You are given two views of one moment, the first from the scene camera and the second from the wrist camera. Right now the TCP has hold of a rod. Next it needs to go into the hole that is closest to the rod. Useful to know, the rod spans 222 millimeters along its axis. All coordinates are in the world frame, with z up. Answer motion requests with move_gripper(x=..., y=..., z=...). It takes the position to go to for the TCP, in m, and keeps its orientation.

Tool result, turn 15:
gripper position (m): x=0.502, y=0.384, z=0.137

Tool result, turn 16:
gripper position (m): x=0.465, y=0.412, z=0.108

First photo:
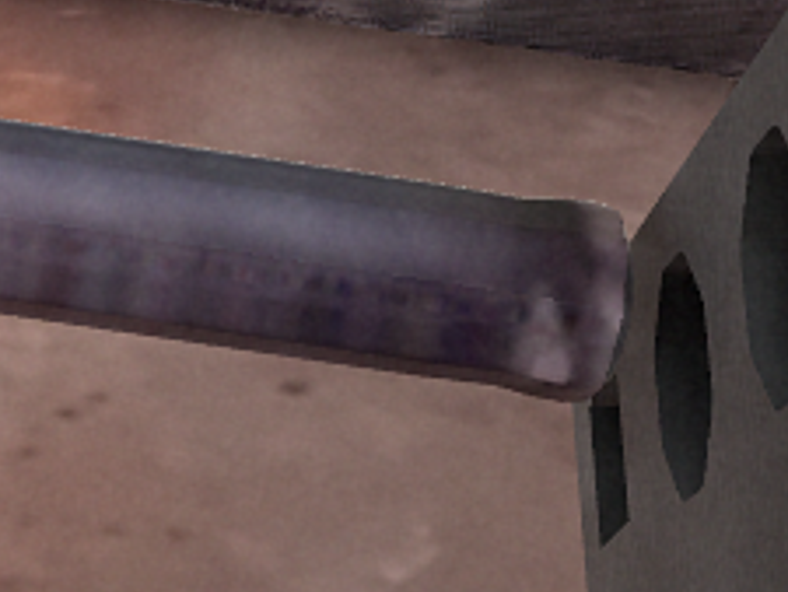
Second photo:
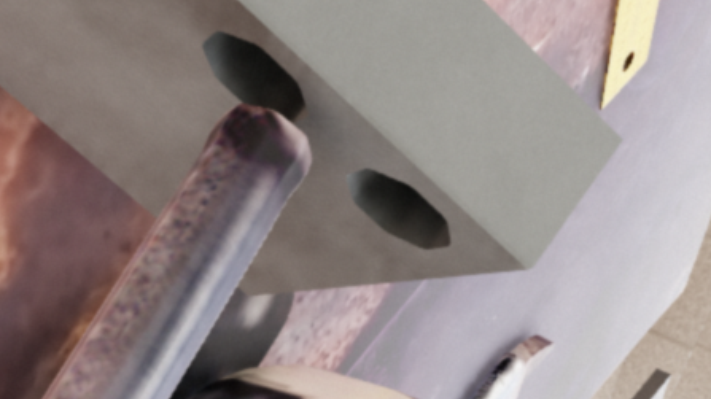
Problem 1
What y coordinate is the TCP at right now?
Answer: 0.412 m
